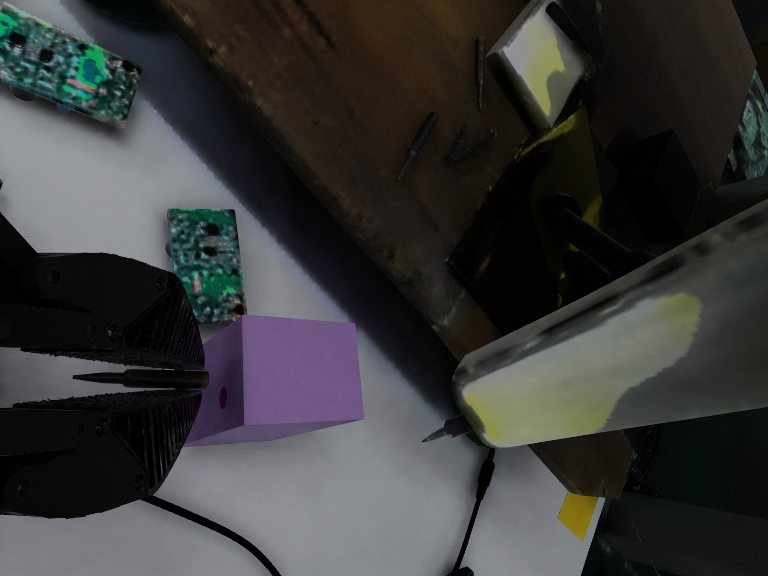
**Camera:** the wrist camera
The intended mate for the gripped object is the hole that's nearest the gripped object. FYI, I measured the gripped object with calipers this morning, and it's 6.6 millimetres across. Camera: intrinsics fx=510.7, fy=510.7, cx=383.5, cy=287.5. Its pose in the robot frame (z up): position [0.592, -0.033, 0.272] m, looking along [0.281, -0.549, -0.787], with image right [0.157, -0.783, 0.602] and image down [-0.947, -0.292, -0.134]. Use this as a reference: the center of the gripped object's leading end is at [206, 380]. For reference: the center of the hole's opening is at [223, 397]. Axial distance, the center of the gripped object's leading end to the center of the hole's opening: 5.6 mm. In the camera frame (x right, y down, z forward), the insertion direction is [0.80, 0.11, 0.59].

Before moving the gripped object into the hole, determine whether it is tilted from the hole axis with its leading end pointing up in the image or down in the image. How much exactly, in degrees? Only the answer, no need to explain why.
down, 1.0°
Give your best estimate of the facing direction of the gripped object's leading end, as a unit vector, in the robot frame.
[0.17, -0.99, 0.00]
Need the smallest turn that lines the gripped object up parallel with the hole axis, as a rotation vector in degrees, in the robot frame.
[0, 0, 1]
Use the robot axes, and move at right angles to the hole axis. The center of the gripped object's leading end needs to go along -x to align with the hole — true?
yes
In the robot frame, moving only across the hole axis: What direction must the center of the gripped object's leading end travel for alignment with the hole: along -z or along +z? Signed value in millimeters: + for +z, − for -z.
3.7
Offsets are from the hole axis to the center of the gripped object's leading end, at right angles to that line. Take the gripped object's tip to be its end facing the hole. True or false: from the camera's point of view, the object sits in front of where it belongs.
False
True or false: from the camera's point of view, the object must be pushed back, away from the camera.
False
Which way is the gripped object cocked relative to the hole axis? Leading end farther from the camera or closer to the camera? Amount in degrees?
closer, 0.2°
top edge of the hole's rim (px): [223, 388]
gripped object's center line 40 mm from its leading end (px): [88, 377]
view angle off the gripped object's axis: 72.1°
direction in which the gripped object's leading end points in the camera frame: [0.80, 0.13, 0.58]
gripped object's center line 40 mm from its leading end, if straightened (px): [88, 379]
